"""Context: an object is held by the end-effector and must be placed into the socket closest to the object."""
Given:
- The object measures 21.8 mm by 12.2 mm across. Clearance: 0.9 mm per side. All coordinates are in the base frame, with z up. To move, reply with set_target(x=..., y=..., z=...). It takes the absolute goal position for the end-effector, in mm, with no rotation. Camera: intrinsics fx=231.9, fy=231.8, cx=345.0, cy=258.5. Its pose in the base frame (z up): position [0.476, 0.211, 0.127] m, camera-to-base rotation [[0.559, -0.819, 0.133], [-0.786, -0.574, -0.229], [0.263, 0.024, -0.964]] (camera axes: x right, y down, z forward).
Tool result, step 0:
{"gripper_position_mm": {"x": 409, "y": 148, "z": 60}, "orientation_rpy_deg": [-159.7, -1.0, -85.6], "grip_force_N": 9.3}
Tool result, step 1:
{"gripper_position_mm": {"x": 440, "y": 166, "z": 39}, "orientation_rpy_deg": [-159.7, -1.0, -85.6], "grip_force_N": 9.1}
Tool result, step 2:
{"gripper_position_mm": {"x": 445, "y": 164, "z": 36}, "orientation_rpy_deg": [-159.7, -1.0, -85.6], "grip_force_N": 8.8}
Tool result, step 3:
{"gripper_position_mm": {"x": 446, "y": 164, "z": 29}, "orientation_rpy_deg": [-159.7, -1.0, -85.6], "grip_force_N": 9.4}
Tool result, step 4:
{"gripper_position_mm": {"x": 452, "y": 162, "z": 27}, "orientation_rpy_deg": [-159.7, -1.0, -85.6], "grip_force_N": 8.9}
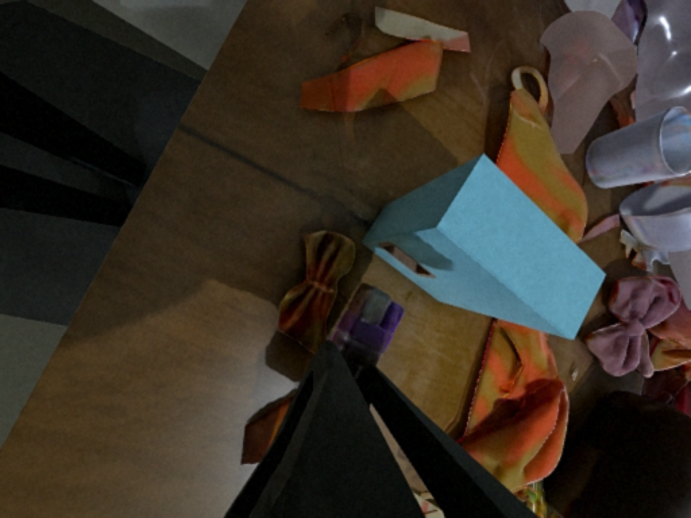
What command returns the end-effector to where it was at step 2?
set_target(x=445, y=164, z=36)
